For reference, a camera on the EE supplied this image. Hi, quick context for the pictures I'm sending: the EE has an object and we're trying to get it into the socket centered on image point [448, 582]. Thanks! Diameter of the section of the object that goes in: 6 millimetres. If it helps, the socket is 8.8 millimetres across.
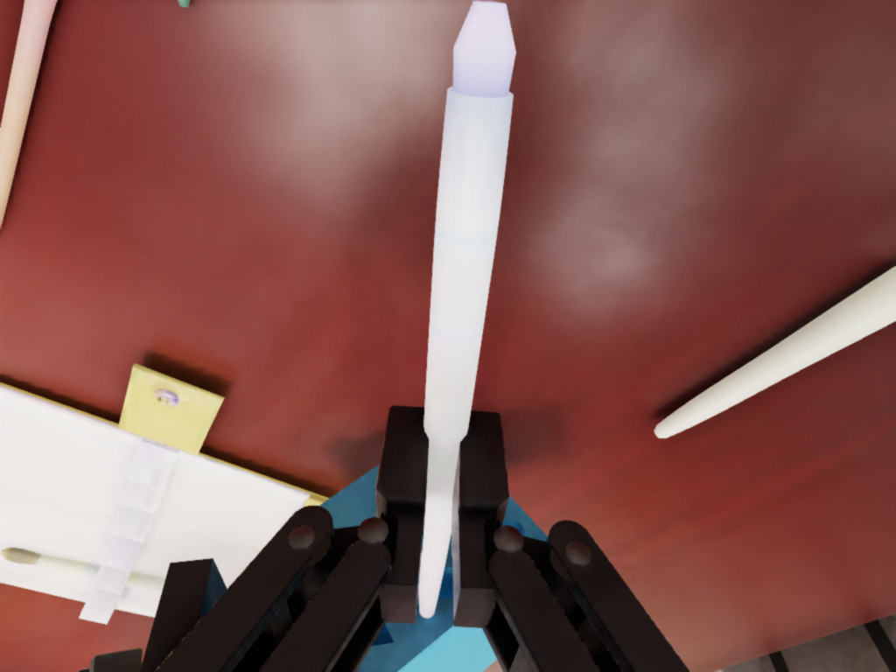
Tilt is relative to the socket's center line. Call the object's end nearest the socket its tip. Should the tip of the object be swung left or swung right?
It should be swung right.

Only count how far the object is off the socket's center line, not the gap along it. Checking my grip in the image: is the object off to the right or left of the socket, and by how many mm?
Left, 6 mm

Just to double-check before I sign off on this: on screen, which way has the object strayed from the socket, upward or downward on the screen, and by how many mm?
Downward, 8 mm

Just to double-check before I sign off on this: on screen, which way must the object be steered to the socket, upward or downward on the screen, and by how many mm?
Upward, 8 mm
